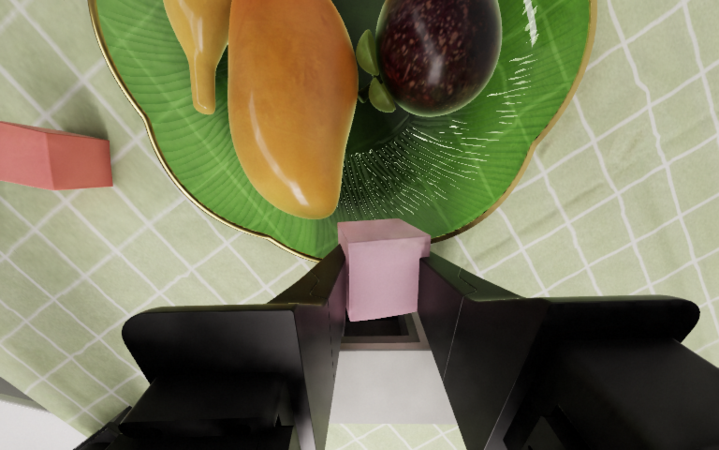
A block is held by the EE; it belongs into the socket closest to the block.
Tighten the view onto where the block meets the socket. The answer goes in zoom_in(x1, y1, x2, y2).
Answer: zoom_in(300, 230, 520, 450)
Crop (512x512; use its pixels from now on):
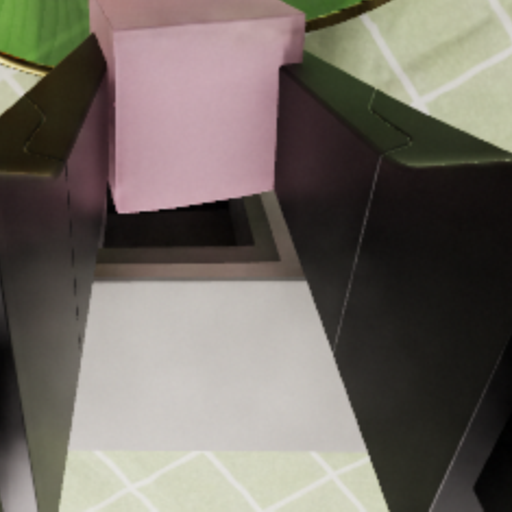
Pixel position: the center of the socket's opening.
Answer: (169, 192)
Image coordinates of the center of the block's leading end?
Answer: (181, 151)
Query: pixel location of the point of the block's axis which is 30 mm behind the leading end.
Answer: (182, 14)
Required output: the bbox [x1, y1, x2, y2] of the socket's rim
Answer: [88, 151, 256, 247]
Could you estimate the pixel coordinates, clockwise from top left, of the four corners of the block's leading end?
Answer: (94, 121), (227, 106), (294, 191), (116, 217)
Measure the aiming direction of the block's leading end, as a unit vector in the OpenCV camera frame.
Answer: [0.02, 0.97, 0.24]
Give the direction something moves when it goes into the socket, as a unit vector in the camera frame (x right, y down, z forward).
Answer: [0.03, 0.97, 0.24]
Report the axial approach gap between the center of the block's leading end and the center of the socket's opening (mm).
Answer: 18.3 mm
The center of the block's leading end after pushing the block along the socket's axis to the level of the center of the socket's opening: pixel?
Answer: (182, 226)
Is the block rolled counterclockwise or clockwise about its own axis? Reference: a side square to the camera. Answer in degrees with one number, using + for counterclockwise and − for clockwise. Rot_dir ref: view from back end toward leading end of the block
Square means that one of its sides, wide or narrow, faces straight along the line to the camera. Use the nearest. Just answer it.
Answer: +16
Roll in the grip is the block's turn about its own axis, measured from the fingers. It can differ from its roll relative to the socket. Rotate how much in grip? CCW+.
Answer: -9°
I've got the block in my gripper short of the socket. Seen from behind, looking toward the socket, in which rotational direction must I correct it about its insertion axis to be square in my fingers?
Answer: Clockwise
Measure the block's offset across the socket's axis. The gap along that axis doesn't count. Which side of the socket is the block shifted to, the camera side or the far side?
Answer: The camera side, 11.7 mm.
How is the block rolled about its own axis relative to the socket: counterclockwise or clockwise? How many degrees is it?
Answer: Counterclockwise, 13°
